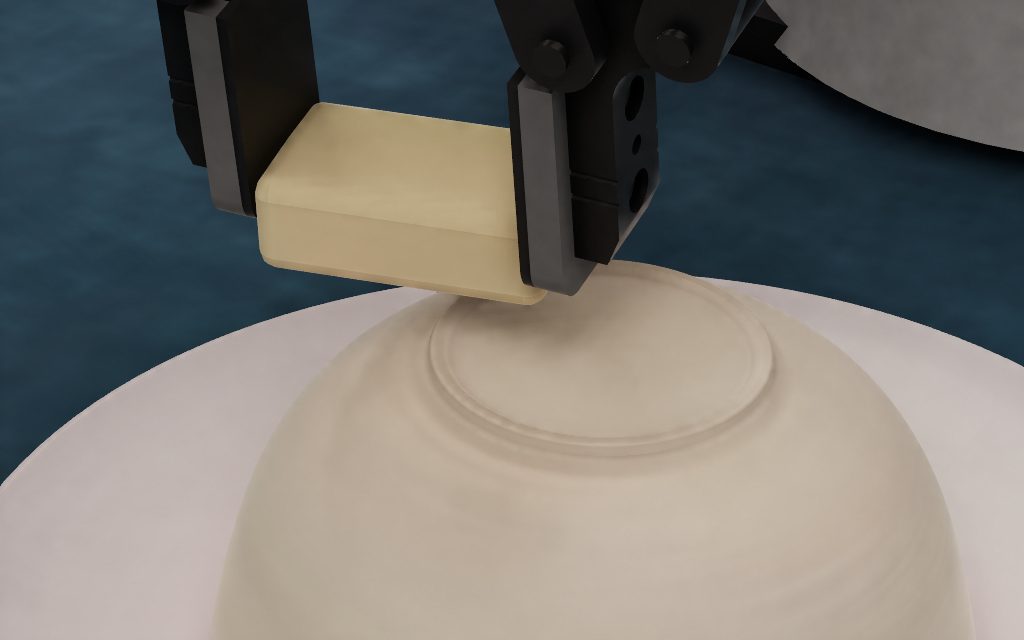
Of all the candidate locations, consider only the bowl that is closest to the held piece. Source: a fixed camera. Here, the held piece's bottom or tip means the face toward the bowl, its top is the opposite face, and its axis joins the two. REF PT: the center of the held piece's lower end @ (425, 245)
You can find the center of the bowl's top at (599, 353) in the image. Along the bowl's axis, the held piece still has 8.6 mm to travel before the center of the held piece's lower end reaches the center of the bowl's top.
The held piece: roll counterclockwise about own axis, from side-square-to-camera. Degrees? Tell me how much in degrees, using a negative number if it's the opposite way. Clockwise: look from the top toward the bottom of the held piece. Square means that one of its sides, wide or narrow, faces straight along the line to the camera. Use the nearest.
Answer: -19
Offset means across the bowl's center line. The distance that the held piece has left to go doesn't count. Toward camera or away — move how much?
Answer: 14.6 mm toward the camera.
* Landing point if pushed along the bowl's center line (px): (425, 296)
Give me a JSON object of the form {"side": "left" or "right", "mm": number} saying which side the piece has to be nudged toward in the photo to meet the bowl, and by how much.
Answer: {"side": "right", "mm": 25.2}
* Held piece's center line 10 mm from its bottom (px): (422, 188)
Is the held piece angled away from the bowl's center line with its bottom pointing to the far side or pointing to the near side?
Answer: Far side
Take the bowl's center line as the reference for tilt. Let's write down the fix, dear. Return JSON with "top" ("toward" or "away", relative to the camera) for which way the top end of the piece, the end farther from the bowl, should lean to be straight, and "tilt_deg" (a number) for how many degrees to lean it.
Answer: {"top": "away", "tilt_deg": 4}
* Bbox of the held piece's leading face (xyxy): [258, 180, 590, 314]
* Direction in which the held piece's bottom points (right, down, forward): [0.03, 0.81, 0.59]
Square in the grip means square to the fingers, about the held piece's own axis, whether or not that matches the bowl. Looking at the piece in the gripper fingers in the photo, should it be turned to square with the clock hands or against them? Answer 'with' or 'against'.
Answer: with
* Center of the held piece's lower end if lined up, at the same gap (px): (601, 302)
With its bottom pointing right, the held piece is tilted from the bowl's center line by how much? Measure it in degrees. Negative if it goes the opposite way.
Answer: 2
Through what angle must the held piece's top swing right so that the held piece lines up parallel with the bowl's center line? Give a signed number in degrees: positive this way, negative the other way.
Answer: 2
